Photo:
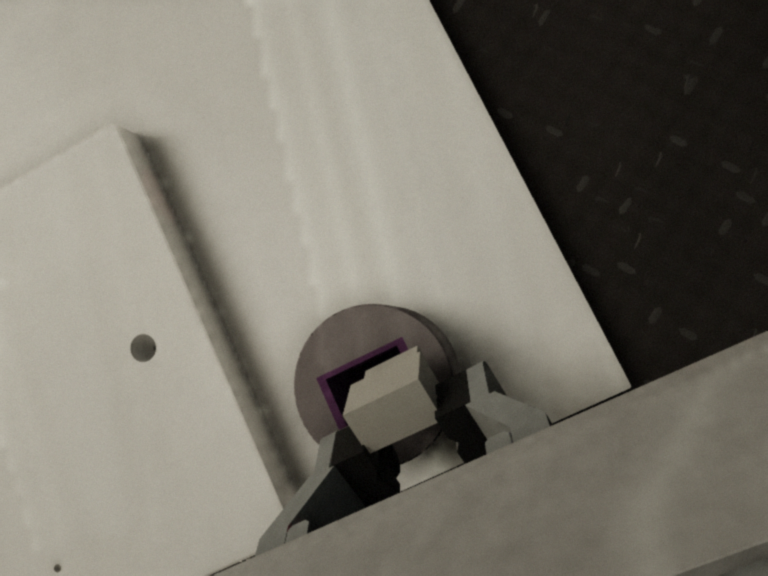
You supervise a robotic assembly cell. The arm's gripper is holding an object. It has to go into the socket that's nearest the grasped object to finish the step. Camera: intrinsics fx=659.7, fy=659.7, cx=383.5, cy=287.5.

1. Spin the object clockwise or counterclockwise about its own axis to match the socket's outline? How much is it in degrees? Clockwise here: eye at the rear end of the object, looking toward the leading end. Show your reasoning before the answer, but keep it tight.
Across its leading end, its midline runs from [372, 382] to [424, 357]
Matched to the socket, that would run from [372, 381] to [425, 357]
So it's rolled about 1° counterclockwise
Final answer: clockwise, 1°
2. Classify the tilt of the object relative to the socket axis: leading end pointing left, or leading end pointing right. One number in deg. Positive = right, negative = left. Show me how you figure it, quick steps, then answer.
Leading end at [398, 370]
20 mm back along its center line: [394, 405]
If it were straight, that would be at [384, 375]
The difference has a component of 8.6 px right
At about 3.96 px/mm, that's 8.6 / 3.96 = 2.2 mm
Its rear end leans asin(2.2 / 20) = 6° that way, so its leading end points left
Final answer: -6
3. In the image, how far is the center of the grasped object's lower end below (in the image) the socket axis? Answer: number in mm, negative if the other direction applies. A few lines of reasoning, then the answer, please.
Leading end at [398, 370], socket at [371, 385]
Gap along the axis ≈ 7.1 mm
Pushed straight in, it lands at [402, 368]
Its miss has a component of 18.1 px toward the top of the picture
Scale that way ≈ 3.49 px/mm
Offset = 18.1 / 3.49 = 5.2 mm
Final answer: -5.2
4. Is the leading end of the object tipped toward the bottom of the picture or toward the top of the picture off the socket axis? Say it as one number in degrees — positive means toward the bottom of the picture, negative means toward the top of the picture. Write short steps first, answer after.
Leading end at [398, 370]
20 mm back along its center line: [394, 405]
If it were straight, that would be at [384, 375]
The difference has a component of 30.9 px toward the bottom of the picture
At about 4.06 px/mm, that's 30.9 / 4.06 = 7.6 mm
Its rear end leans asin(7.6 / 20) = 22° that way, so its leading end points toward the top of the picture
Final answer: -22
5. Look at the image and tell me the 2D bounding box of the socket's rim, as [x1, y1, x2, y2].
[325, 345, 418, 426]
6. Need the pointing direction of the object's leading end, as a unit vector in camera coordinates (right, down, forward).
[0.08, -0.33, 0.94]
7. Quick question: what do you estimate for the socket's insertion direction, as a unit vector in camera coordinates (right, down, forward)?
[0.20, 0.06, 0.98]
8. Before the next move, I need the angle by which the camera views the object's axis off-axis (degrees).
26°
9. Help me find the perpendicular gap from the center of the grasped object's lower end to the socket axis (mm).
10.6 mm
